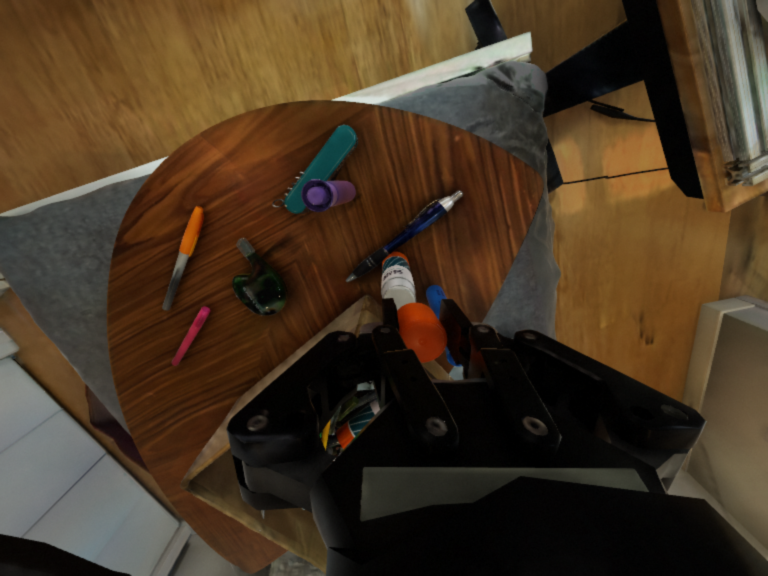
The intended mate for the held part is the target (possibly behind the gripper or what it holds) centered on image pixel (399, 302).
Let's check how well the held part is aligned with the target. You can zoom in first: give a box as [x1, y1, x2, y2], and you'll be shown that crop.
[360, 270, 460, 370]
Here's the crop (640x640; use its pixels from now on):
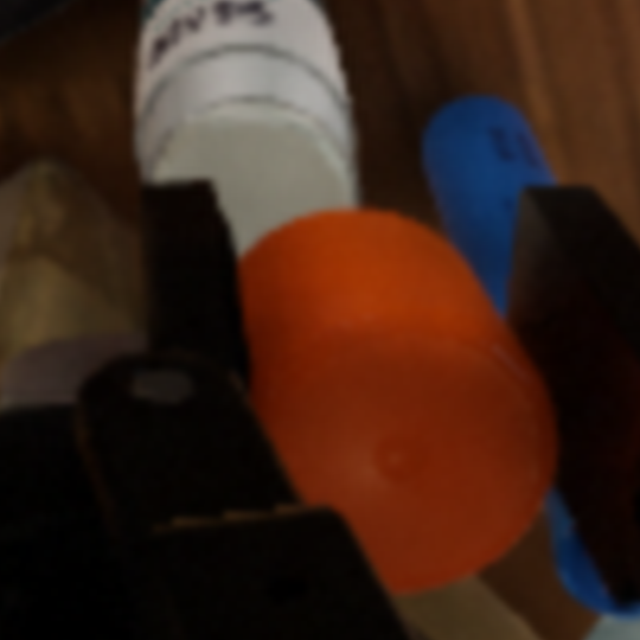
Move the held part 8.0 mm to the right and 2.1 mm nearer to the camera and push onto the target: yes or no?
No. That move goes the wrong way. Tilt the held part's rear end 5° to the left and 4° further from the camera, pivoting on its leading end. Move the held part 8.0 mm to the left and 2.1 mm nearer to the camera. Then slide it straight on.
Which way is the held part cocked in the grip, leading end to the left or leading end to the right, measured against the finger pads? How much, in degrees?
0°
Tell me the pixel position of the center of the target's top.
(253, 207)
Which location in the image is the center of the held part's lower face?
(347, 339)
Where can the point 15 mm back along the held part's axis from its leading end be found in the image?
(373, 406)
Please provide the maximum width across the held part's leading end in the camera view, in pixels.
284
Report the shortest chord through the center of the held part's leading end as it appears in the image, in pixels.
256
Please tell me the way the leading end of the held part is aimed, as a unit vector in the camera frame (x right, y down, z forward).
[-0.05, -0.28, 0.96]
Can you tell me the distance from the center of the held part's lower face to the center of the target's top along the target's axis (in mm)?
29.2
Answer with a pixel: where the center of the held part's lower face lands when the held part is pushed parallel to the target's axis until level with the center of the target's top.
(326, 216)
